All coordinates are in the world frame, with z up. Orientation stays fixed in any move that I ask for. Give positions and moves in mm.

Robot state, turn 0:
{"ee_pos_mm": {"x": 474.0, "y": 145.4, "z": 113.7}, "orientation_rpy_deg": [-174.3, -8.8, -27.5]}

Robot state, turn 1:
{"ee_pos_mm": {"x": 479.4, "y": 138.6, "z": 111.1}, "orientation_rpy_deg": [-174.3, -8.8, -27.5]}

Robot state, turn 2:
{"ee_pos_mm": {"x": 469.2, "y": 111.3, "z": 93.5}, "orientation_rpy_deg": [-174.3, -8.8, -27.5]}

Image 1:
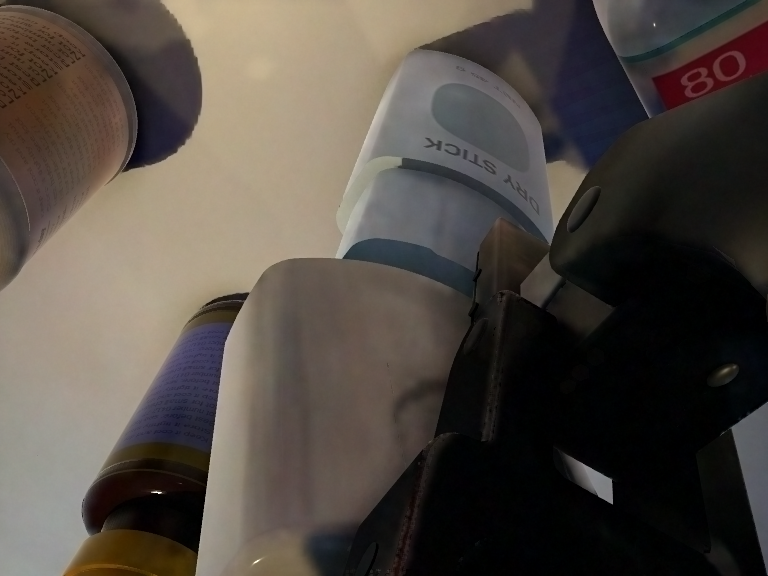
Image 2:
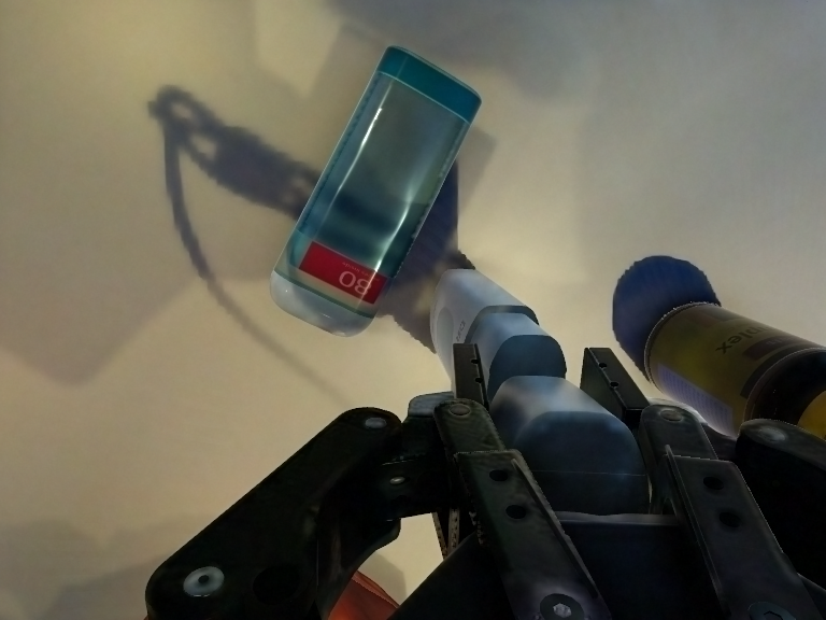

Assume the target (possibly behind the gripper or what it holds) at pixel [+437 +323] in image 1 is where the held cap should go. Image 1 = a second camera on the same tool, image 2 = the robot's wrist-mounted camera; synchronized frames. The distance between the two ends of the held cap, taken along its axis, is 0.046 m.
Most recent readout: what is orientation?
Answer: [-174.3, -8.8, -27.5]
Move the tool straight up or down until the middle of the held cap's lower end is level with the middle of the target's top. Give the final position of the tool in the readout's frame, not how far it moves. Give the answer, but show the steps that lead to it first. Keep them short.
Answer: Now at {"x": 469.2, "y": 111.3, "z": 93.5}
Move by {"x": 0.0, "y": 0.0, "z": -20.4}
x: 469.2 + 0.0 = 469.2
y: 111.3 + 0.0 = 111.3
z: 93.5 - 20.4 = 73.1
So: {"x": 469.2, "y": 111.3, "z": 73.1}
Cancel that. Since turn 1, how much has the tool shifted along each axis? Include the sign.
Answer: {"x": -10.2, "y": -27.3, "z": -17.6}
